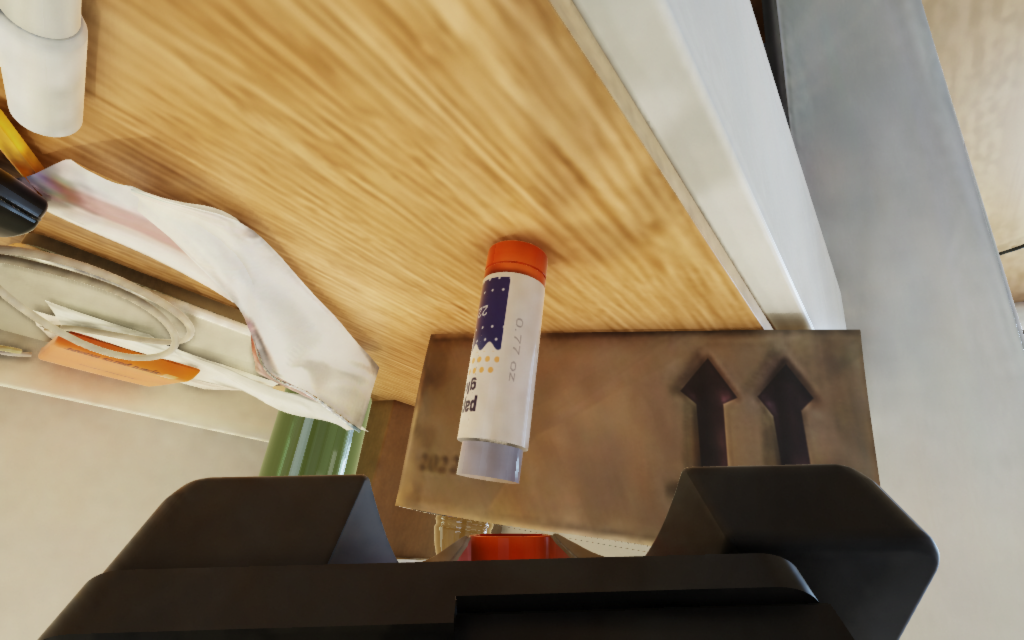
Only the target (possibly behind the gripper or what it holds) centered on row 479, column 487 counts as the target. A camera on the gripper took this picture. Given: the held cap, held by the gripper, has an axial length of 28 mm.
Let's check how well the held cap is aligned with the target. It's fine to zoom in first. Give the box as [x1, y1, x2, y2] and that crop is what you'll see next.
[410, 430, 610, 630]
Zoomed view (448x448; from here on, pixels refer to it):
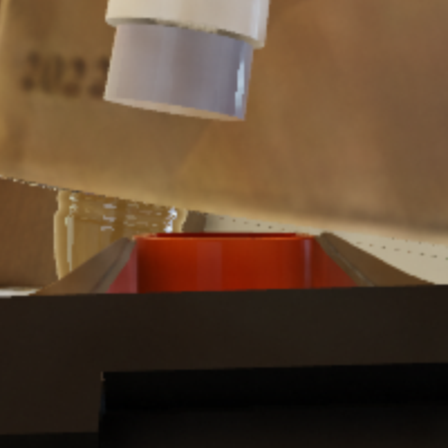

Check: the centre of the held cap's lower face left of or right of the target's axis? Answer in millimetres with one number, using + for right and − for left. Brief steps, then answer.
Leading end at [225, 235], target at [173, 109]
Gap along the axis ≈ 16.2 mm
Pushed straight on, it lands at [240, 118]
Its miss has a component of 67.1 px right
Scale that way ≈ 6.54 px/mm
Offset = 67.1 / 6.54 = 10.3 mm
Answer: +10.3

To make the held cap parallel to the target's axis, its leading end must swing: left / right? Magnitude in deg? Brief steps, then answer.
Leading end at [225, 235]
10 mm back along its center line: [225, 312]
If it were straight, that would be at [214, 311]
The difference has a component of 10.1 px right
At about 7.05 px/mm, that's 10.1 / 7.05 = 1.4 mm
Its rear end leans asin(1.4 / 10) = 8° that way, so its leading end points left
Answer: Right, 8 deg

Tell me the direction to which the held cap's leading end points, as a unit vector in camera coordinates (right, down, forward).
[0.00, -0.92, 0.38]

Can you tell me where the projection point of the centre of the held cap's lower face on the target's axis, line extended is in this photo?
[156, 223]
